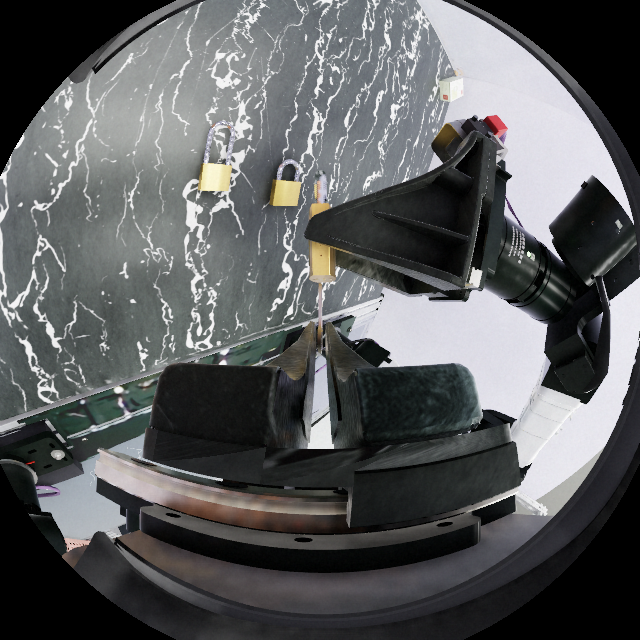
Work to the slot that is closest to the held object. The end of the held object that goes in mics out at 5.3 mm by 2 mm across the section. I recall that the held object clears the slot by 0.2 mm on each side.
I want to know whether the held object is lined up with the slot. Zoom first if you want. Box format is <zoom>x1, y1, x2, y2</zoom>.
<zoom>260, 250, 360, 350</zoom>
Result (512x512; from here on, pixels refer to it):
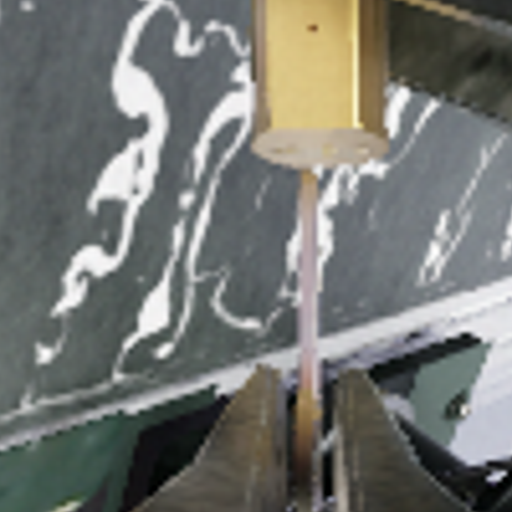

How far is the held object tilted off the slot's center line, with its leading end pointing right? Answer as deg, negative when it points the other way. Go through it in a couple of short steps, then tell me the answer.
Leading end at [308, 171]
30 mm back along its center line: [308, 428]
If it were straight, that would be at [312, 426]
The difference has a component of 3.9 px left
At about 8.52 px/mm, that's 3.9 / 8.52 = 0.5 mm
Its rear end leans asin(0.5 / 30) = 1° that way, so its leading end points right
Answer: +1

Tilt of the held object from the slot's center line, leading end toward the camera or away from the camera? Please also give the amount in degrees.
away, 4°

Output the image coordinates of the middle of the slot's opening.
[321, 153]

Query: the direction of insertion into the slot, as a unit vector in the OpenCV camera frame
[-0.01, -1.00, -0.09]

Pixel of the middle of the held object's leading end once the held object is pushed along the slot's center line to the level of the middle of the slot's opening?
[308, 153]
